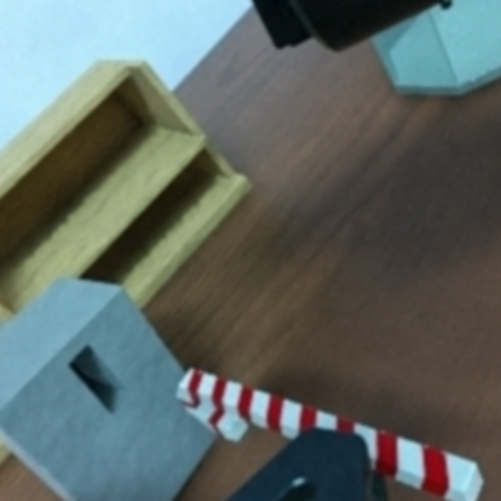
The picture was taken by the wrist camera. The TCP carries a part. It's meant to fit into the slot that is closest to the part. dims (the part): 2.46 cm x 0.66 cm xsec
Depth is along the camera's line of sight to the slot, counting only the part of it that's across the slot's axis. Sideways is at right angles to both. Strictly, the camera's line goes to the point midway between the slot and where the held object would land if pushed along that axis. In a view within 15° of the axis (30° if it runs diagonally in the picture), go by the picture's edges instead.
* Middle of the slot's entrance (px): [100, 380]
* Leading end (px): [187, 395]
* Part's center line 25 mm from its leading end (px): [239, 415]
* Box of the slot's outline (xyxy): [67, 343, 130, 415]
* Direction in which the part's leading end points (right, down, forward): [-0.71, -0.02, 0.70]
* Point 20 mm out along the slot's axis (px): [131, 392]
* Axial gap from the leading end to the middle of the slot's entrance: 33 mm
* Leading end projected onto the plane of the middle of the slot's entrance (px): [132, 375]
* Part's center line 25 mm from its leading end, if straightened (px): [240, 414]
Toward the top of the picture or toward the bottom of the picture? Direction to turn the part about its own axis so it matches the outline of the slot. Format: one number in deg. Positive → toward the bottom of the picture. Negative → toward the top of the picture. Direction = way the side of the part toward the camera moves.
0
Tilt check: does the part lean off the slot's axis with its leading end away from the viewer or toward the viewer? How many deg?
1° away
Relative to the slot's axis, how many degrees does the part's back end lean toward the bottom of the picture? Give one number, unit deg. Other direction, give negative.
+1
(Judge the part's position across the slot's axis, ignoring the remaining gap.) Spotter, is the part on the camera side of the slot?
No
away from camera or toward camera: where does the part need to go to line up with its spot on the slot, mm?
toward camera, 12 mm
